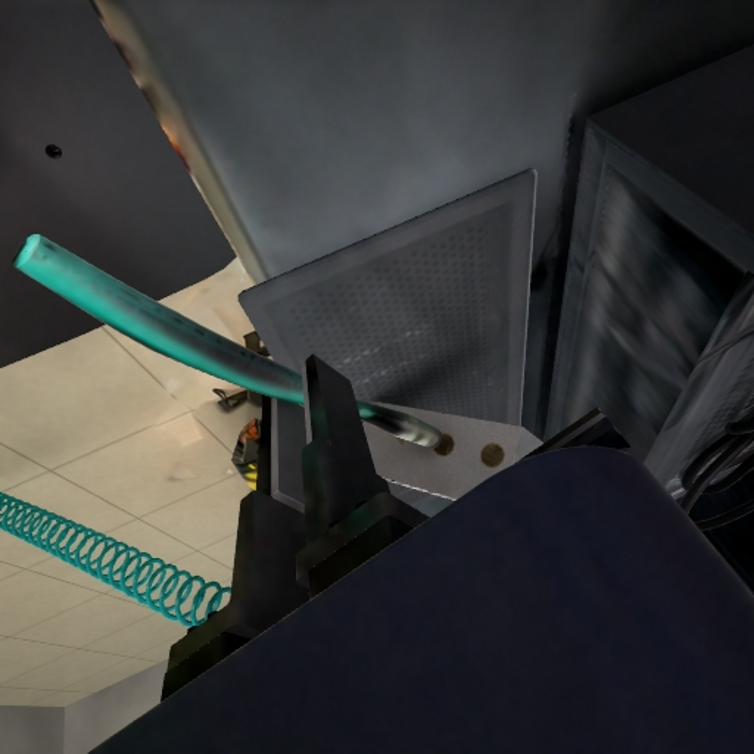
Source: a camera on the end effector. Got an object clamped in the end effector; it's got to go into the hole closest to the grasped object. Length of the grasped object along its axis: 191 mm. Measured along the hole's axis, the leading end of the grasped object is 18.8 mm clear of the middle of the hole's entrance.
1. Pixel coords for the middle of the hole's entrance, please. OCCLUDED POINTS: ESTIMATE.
[443, 444]
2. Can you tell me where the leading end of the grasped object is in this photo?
[432, 438]
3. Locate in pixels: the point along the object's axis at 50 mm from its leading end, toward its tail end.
[378, 414]
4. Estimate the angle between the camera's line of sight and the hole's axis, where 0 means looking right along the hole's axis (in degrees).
31°
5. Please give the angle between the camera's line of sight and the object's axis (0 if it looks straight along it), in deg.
31°
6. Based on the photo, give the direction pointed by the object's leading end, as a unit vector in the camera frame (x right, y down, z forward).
[0.57, 0.30, 0.77]
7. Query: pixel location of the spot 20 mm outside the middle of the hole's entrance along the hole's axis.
[425, 435]
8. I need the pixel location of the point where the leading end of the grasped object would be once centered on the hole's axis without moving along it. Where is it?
[426, 436]
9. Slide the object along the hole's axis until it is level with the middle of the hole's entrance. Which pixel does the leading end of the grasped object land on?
[449, 446]
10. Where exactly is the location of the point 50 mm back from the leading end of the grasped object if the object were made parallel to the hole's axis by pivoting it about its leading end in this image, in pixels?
[378, 410]
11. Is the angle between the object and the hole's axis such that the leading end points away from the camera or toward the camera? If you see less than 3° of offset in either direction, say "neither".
neither
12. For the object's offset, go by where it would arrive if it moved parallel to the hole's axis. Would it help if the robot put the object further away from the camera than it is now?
Yes
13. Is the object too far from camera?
No
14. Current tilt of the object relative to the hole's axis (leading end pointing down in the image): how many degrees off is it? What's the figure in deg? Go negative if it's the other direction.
-2
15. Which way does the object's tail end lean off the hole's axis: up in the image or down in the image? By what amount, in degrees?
Down, 2°
